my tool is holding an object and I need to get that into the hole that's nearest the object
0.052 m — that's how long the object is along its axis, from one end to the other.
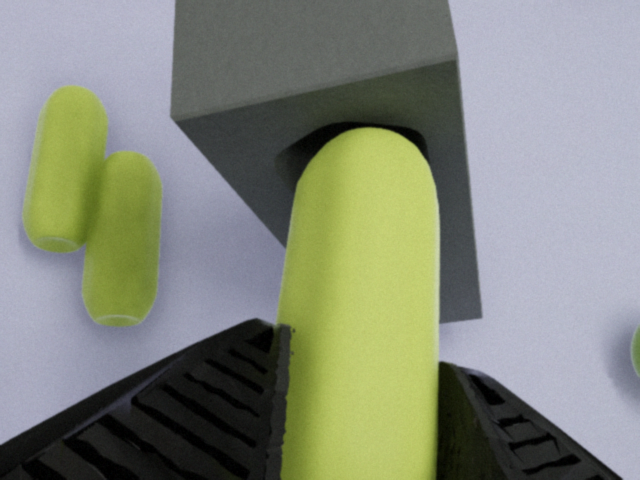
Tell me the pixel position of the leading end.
[371, 155]

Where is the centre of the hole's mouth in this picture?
[353, 166]

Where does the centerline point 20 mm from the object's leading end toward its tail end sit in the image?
[362, 277]

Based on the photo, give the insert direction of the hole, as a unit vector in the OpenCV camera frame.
[-0.06, -0.91, 0.40]

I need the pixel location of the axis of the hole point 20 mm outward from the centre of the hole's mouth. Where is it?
[364, 283]

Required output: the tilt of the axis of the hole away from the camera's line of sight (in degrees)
60°

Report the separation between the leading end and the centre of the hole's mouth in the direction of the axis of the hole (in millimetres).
3.1 mm

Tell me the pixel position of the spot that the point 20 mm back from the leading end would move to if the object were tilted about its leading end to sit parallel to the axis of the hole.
[385, 283]

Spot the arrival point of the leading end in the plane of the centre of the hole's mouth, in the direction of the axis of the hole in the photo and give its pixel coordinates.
[369, 137]

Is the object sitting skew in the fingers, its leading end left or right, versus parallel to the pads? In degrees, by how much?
left, 2°

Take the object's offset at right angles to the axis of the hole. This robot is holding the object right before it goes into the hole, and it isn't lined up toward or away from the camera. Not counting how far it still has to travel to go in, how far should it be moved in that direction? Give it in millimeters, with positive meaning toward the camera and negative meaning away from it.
-7.9 mm

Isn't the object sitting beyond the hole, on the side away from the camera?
No

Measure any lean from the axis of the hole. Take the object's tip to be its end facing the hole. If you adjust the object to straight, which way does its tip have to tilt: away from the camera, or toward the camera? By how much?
Toward the camera, 7 degrees

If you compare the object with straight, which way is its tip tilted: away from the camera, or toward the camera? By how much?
Away from the camera, 7 degrees
